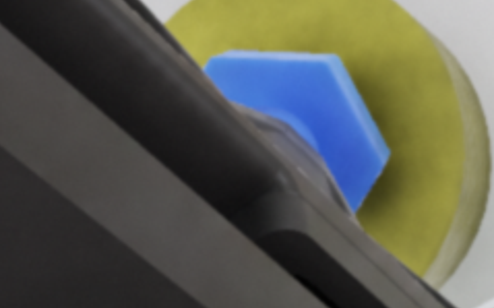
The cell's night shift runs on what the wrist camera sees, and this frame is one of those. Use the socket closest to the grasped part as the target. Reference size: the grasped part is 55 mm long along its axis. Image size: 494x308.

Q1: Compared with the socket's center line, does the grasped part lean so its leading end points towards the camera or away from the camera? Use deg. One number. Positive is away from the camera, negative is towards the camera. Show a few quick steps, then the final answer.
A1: Leading end at (281, 146)
10 mm back along its center line: (271, 156)
If it were straight, that would be at (263, 142)
The difference has a component of 9.2 px towards the camera
At about 4.29 px/mm, that's 9.2 / 4.29 = 2.1 mm
Its rear end leans asin(2.1 / 10) = 12° that way, so its leading end points away from the camera
Answer: 12
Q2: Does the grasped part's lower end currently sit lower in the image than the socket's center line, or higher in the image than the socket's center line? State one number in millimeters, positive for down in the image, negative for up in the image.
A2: -1.4
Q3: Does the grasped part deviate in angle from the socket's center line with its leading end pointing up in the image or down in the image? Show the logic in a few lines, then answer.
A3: Leading end at (281, 146)
10 mm back along its center line: (271, 156)
If it were straight, that would be at (263, 142)
The difference has a component of 11.8 px down in the image
At about 4.73 px/mm, that's 11.8 / 4.73 = 2.5 mm
Its rear end leans asin(2.5 / 10) = 14° that way, so its leading end points up in the image
Answer: Up
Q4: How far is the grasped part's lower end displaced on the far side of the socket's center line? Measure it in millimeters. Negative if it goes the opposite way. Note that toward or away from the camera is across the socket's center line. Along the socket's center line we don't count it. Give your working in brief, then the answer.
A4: Leading end at (281, 146), socket at (272, 151)
Gap along the axis ≈ 9.1 mm
Pushed straight in, it lands at (297, 150)
Its miss has a component of 23.4 px towards the camera
Scale that way ≈ 3.93 px/mm
Offset = 23.4 / 3.93 = 6.0 mm
Answer: -6.0
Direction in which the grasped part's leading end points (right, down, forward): [0.17, -0.11, 0.98]
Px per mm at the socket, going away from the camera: 3.9
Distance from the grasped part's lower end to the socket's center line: 6.1 mm
